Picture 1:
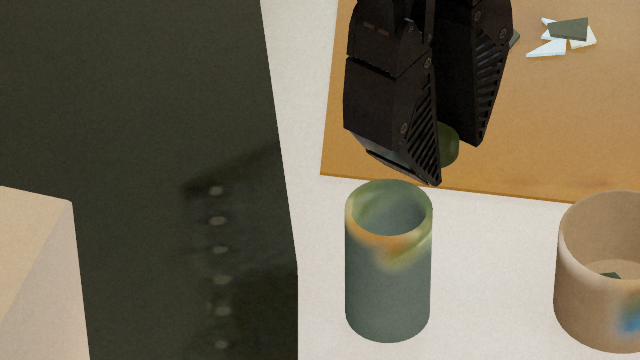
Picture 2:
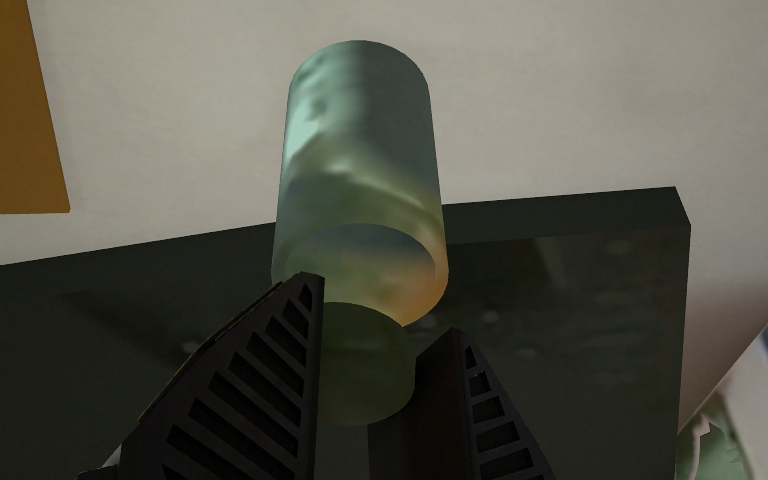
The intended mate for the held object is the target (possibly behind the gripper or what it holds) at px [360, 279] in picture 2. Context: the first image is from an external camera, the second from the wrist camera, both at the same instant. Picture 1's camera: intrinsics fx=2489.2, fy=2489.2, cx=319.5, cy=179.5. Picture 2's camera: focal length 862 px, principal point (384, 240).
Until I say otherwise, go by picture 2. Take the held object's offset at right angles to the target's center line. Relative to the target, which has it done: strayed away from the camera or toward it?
toward

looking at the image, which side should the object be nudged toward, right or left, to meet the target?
right

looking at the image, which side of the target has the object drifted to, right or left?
left

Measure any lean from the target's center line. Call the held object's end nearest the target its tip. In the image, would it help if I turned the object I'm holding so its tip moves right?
No
